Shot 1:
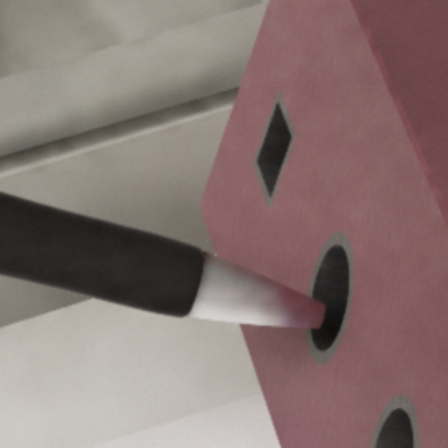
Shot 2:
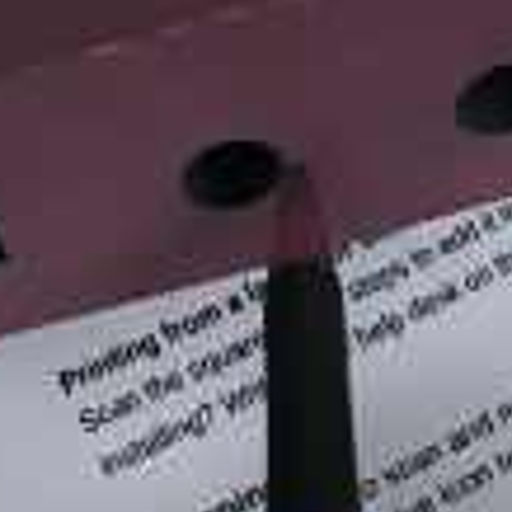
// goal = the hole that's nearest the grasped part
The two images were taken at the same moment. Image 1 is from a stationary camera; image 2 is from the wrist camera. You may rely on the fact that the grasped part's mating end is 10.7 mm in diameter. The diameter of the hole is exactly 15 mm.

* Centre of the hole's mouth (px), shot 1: (329, 298)
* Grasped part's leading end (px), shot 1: (321, 316)
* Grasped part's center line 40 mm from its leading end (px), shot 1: (41, 243)
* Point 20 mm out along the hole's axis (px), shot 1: (194, 275)
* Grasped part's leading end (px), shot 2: (297, 169)
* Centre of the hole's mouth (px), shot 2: (232, 175)
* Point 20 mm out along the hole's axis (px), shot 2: (260, 289)
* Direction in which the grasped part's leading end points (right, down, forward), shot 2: [-0.04, -0.76, 0.64]
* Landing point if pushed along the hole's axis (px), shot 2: (291, 149)
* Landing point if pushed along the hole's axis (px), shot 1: (347, 320)

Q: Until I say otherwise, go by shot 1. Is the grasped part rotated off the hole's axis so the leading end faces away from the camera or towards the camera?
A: Towards

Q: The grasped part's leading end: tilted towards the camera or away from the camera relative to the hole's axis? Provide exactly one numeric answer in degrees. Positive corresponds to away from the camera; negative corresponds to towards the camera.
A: -9

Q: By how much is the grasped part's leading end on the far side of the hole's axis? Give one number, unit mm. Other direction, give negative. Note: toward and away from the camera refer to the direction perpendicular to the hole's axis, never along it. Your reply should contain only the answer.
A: -9

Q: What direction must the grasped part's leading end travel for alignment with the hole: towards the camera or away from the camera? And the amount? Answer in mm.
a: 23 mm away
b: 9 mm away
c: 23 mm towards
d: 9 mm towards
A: b

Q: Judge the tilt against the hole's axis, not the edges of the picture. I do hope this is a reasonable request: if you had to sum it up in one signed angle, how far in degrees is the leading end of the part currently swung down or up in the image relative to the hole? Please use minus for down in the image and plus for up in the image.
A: -5°

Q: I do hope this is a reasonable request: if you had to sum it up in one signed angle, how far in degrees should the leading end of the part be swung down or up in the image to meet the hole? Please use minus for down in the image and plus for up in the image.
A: +5°

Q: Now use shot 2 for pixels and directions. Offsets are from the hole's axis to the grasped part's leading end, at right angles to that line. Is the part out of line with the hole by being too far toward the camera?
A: Yes

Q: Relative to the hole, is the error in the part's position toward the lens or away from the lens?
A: Toward the lens
